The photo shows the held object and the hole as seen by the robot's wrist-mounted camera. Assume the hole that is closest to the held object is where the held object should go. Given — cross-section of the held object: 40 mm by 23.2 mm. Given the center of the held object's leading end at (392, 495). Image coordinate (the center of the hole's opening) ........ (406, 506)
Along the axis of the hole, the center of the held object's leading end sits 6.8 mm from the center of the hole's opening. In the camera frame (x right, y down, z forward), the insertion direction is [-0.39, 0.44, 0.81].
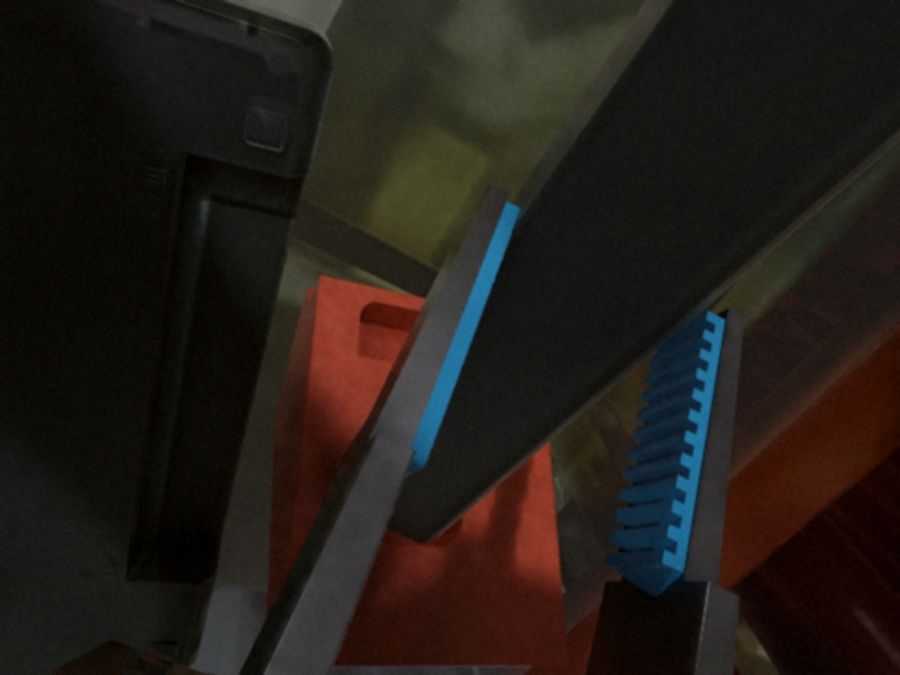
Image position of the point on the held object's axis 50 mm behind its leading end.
(458, 421)
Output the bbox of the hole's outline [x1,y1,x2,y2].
[344, 467, 462, 546]
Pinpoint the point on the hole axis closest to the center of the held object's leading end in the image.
(413, 502)
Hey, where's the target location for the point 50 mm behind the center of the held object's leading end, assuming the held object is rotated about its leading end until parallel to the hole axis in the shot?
(455, 449)
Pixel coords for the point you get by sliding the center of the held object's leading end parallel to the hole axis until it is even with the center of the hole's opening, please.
(386, 500)
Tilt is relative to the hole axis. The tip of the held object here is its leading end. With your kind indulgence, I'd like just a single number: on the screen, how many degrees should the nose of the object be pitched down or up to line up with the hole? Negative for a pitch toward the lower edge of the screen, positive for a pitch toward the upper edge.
+9°
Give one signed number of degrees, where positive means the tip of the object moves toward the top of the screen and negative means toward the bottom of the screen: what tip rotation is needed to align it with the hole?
9
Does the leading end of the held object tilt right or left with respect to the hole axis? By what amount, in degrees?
left, 1 degree
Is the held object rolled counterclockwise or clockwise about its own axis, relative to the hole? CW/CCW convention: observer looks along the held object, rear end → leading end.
clockwise
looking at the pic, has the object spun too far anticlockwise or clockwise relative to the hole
clockwise
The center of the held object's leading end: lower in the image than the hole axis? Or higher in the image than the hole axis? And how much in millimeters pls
higher, 2 mm
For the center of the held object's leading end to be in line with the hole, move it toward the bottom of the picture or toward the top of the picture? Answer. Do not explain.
down
